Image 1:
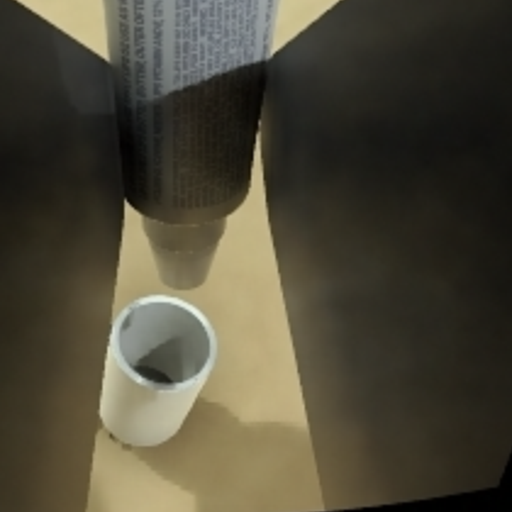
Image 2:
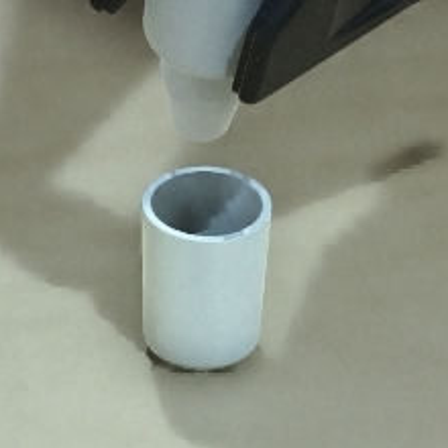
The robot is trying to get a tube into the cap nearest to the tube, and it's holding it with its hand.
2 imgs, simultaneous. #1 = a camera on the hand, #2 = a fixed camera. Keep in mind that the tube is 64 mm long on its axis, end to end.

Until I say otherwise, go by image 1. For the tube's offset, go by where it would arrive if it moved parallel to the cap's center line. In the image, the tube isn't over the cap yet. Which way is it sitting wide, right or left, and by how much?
Left, 0.9 mm
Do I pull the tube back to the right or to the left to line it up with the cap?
right
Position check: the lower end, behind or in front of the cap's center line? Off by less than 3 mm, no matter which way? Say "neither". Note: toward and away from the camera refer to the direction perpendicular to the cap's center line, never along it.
neither
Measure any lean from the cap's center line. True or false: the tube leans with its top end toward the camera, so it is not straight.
False
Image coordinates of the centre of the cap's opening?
[164, 341]
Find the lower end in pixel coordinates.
[182, 274]
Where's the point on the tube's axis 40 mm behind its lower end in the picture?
[192, 5]
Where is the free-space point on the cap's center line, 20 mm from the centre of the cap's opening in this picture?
[196, 257]
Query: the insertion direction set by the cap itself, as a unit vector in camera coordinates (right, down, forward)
[-0.23, 0.67, 0.71]
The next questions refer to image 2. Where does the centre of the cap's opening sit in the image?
[206, 203]
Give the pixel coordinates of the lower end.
[198, 122]
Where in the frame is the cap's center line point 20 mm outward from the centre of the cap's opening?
[211, 58]
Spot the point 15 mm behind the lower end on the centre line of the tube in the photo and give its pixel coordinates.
[211, 32]
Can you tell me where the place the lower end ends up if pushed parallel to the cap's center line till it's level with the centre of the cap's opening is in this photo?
[196, 214]
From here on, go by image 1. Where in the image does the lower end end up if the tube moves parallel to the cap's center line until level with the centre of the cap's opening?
[163, 325]
